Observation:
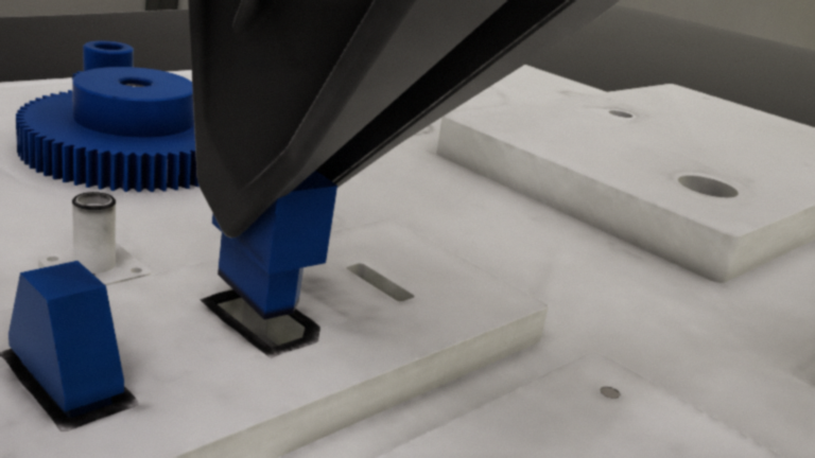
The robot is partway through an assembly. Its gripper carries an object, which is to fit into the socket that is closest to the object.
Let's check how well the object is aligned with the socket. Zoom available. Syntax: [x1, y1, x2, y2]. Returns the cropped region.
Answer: [130, 150, 370, 390]
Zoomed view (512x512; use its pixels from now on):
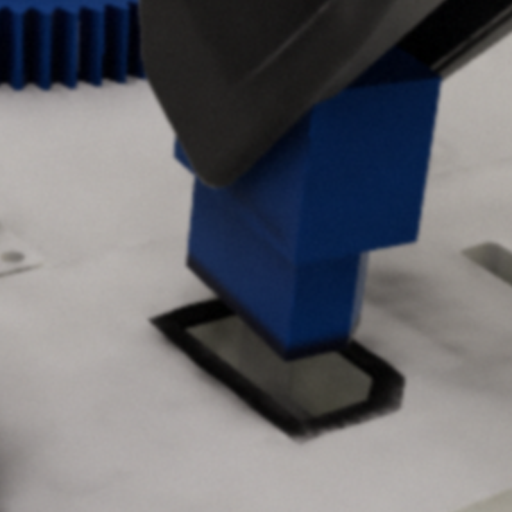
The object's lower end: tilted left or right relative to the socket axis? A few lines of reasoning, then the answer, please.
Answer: Lower end at [280, 302]
10 mm back along its center line: [292, 199]
If it were straight, that would be at [288, 198]
The difference has a component of 3.8 px right
At about 12.09 px/mm, that's 3.8 / 12.09 = 0.3 mm
Its upper end leans asin(0.3 / 10) = 2° that way, so its lower end points left
Answer: left
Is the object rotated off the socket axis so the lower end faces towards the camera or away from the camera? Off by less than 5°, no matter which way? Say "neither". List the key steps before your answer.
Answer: Lower end at [280, 302]
10 mm back along its center line: [292, 199]
If it were straight, that would be at [288, 198]
The difference has a component of 0.8 px towards the camera
At about 5.08 px/mm, that's 0.8 / 5.08 = 0.2 mm
Its upper end leans asin(0.2 / 10) = 1° that way, so its lower end points away from the camera
Answer: neither
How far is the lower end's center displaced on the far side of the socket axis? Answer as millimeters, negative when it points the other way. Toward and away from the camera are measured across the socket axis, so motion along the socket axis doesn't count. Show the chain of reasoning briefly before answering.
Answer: Lower end at [280, 302], socket at [286, 356]
Gap along the axis ≈ 4.1 mm
Pushed straight in, it lands at [276, 343]
Its miss has a component of 11.9 px away from the camera
Scale that way ≈ 5.8 px/mm
Offset = 11.9 / 5.8 = 2.1 mm
Answer: 2.1
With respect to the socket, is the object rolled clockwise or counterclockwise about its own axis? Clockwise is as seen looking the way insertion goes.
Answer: clockwise
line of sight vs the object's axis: 61°
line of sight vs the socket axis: 60°
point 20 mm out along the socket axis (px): [304, 144]
